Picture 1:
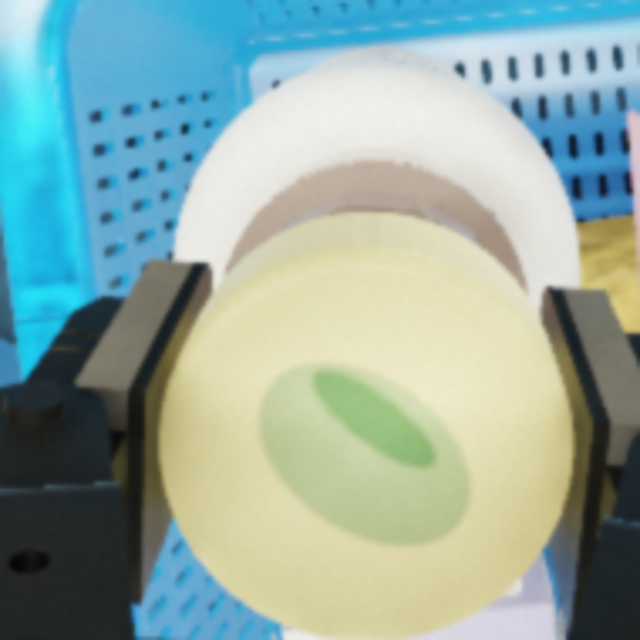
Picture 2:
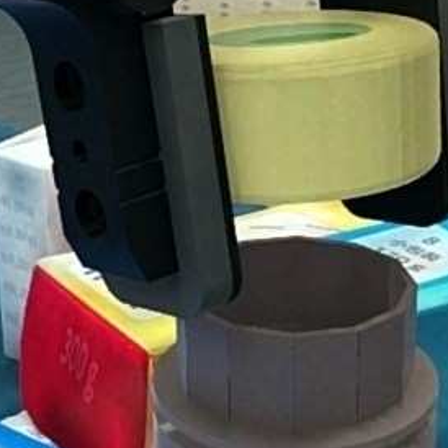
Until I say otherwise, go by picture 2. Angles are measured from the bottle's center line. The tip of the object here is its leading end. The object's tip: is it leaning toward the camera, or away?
toward
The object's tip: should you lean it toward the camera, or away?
away
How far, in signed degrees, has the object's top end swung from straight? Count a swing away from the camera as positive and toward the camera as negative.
+4°
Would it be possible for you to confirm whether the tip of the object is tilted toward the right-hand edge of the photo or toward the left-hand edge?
It is tilted toward the right-hand edge.
